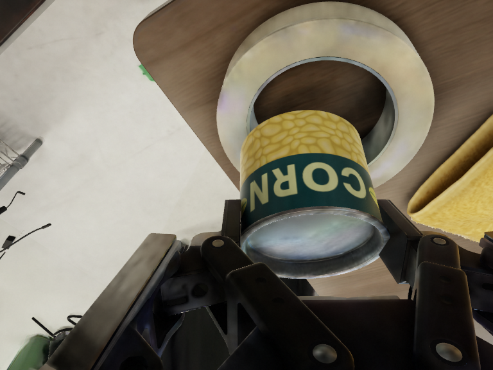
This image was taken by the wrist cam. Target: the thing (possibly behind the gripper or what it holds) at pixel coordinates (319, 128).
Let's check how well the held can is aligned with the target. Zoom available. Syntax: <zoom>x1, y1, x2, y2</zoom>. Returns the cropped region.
<zoom>150, 40, 450, 340</zoom>
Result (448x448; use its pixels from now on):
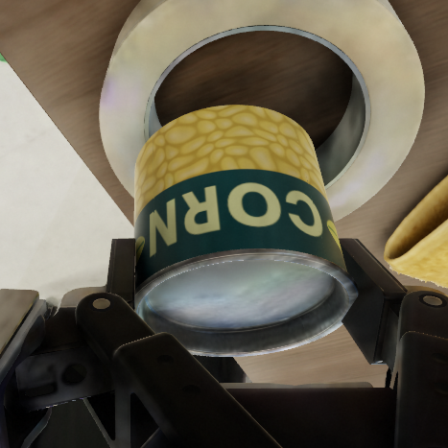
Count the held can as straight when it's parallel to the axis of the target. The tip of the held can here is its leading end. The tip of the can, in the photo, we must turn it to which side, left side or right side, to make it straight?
right
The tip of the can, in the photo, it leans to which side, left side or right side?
left
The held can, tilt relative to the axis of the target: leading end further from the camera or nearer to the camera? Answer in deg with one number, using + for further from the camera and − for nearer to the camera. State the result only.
-12
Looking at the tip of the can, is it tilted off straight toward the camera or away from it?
Toward
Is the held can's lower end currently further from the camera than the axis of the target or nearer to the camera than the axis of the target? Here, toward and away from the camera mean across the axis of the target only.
further
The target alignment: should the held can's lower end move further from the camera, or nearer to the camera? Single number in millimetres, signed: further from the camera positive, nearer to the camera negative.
-7.3
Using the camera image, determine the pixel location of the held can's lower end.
[223, 171]
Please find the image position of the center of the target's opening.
[253, 132]
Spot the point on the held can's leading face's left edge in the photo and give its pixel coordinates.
[136, 181]
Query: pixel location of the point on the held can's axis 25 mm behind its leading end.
[230, 228]
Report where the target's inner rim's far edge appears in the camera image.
[255, 211]
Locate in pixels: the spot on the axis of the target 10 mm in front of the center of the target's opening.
[254, 148]
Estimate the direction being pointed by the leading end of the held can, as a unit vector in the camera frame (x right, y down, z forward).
[0.00, -0.80, 0.59]
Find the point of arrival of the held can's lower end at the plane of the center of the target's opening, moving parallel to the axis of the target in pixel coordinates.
[223, 151]
